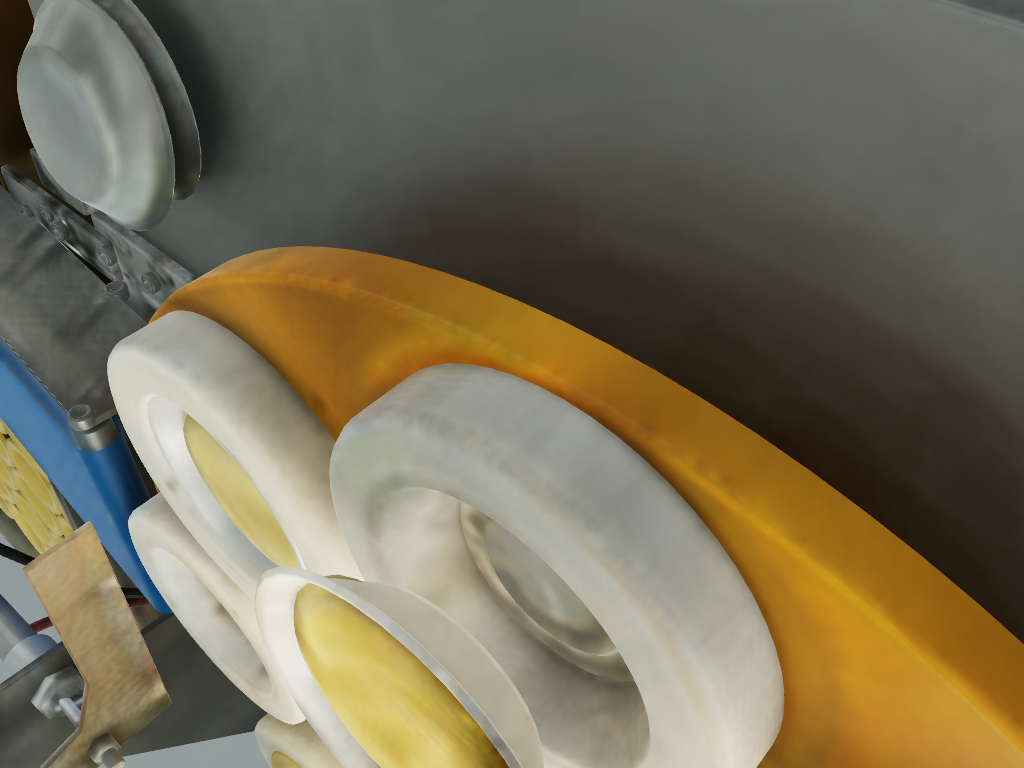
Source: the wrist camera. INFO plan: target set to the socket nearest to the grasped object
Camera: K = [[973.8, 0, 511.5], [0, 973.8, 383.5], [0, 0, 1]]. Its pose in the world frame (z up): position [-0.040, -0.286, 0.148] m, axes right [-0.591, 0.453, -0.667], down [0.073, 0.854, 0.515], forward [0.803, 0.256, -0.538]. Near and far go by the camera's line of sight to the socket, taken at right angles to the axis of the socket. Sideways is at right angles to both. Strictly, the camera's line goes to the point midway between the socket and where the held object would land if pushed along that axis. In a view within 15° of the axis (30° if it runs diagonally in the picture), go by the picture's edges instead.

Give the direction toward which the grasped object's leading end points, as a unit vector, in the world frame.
[0.06, 0.00, -1.00]

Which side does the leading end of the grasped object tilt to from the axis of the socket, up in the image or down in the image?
up

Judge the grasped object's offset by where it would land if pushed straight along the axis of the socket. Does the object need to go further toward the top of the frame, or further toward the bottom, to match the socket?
Further toward the bottom

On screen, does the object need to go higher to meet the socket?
No

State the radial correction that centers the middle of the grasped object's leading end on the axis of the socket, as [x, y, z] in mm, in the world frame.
[-0.3, 1.4, 0.0]

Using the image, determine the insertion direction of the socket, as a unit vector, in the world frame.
[0.00, 0.00, -1.00]

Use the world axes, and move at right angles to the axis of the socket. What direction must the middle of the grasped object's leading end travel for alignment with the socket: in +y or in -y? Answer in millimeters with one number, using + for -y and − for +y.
-1

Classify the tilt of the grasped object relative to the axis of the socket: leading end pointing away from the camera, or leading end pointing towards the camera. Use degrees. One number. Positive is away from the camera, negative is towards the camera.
3

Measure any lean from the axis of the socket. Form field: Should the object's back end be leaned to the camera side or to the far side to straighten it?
The back end should be leaned 3° to the far side.
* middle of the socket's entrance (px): (503,634)
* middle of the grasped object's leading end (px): (445,681)
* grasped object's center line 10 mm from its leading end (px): (409,718)
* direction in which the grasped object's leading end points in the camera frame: [0.63, -0.51, 0.58]
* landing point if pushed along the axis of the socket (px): (499,628)
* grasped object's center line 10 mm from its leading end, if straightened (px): (407,717)
